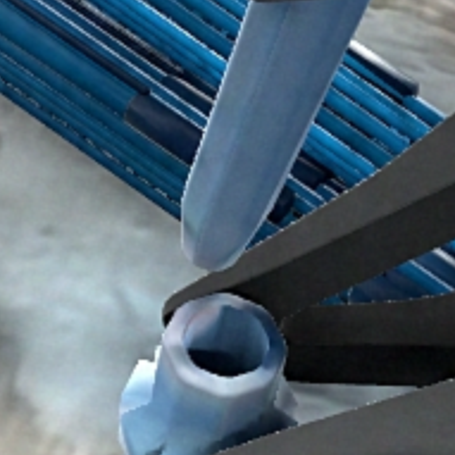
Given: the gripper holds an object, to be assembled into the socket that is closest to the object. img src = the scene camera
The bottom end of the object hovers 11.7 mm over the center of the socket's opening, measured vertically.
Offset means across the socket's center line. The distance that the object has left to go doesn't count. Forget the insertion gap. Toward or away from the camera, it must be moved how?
Toward the camera

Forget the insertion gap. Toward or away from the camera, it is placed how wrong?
Too far away from the camera

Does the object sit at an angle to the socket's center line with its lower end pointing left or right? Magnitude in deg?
left, 6 degrees

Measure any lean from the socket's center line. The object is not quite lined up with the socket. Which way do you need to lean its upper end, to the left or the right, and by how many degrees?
To the left, 6°

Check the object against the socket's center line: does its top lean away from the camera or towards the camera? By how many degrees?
towards, 5 degrees

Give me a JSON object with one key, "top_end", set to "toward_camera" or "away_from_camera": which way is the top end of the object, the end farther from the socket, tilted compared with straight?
{"top_end": "toward_camera"}
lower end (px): [210, 246]
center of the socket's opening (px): [225, 341]
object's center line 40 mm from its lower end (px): [304, 21]
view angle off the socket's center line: 36 degrees
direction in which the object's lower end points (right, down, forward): [-0.26, 0.44, 0.86]
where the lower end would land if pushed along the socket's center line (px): [198, 305]
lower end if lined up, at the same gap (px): [239, 282]
